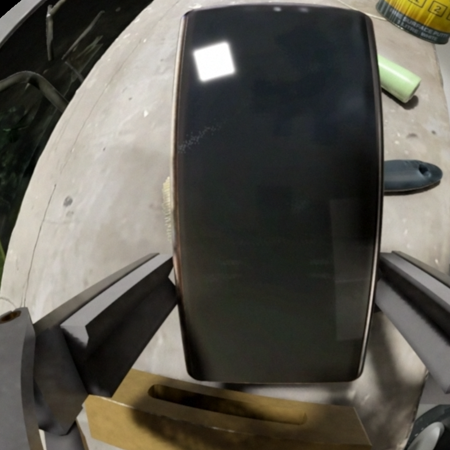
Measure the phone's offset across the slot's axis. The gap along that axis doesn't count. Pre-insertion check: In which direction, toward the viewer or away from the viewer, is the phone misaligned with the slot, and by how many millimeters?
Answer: Toward the viewer, 4.3 mm

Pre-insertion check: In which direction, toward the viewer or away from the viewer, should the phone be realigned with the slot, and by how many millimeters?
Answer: Away from the viewer, 4.3 mm

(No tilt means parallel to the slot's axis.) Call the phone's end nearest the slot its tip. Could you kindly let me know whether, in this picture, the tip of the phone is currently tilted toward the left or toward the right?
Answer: The tip is tilted toward the right.

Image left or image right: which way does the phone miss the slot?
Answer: Image right

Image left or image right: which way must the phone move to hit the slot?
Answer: Image left

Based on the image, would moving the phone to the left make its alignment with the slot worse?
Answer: No

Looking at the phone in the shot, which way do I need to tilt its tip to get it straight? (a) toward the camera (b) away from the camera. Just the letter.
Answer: a

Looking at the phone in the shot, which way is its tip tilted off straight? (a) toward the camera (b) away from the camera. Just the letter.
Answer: b
